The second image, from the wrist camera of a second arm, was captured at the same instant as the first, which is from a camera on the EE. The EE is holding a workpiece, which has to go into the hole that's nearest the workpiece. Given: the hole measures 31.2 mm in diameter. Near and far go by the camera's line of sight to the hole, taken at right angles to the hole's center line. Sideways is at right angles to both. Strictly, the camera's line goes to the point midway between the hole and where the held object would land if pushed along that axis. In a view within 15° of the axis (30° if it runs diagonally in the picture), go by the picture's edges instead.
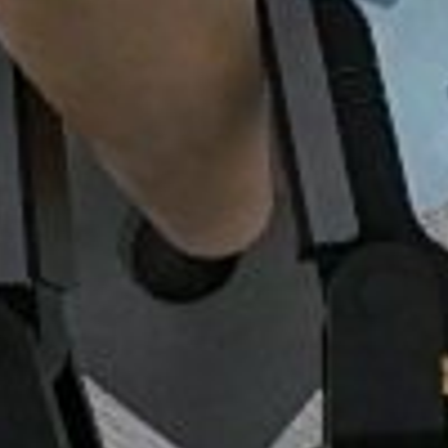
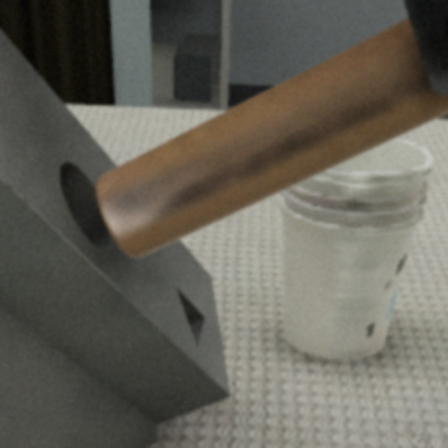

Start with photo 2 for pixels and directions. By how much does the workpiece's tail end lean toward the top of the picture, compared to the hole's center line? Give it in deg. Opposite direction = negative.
0
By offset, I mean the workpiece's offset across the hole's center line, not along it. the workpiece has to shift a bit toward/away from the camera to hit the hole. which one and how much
away, 10.3 mm
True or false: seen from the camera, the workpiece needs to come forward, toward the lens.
False
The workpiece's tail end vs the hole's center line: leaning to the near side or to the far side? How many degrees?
0°
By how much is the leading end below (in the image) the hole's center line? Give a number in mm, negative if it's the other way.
8.0
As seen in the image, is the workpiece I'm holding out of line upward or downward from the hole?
downward
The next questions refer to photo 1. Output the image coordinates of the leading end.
(212, 200)
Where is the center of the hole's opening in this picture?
(179, 243)
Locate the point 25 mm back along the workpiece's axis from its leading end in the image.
(204, 182)
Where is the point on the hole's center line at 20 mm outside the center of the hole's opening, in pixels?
(170, 234)
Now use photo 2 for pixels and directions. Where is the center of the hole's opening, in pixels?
(86, 206)
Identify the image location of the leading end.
(117, 218)
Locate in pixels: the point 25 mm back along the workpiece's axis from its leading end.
(180, 188)
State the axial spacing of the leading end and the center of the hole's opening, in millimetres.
12.3
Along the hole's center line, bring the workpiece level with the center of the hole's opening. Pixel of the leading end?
(87, 233)
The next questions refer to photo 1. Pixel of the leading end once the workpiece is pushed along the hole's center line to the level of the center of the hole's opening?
(215, 207)
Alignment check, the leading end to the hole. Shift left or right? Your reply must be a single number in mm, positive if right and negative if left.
-9.0
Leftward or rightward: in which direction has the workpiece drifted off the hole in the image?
Rightward
